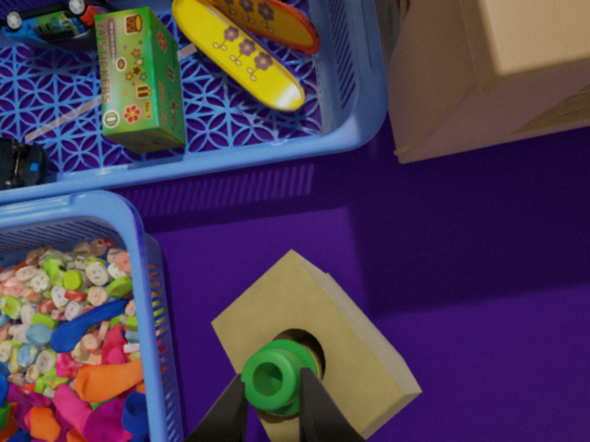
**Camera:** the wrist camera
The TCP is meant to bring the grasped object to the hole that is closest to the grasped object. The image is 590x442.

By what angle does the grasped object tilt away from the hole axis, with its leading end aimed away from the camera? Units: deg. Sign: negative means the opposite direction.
16
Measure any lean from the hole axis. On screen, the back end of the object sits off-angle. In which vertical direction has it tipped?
Down
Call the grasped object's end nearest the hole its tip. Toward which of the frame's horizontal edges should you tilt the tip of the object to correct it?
Toward the bottom edge
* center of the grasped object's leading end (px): (287, 375)
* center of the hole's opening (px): (293, 363)
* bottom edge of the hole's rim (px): (291, 401)
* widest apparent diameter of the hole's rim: 73 px
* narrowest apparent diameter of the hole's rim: 61 px
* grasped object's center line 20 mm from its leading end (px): (276, 377)
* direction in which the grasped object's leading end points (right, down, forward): [0.15, 0.36, 0.92]
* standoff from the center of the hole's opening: 4.6 mm
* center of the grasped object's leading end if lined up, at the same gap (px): (288, 362)
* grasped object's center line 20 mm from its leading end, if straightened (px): (258, 374)
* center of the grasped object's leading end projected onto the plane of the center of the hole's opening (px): (293, 375)
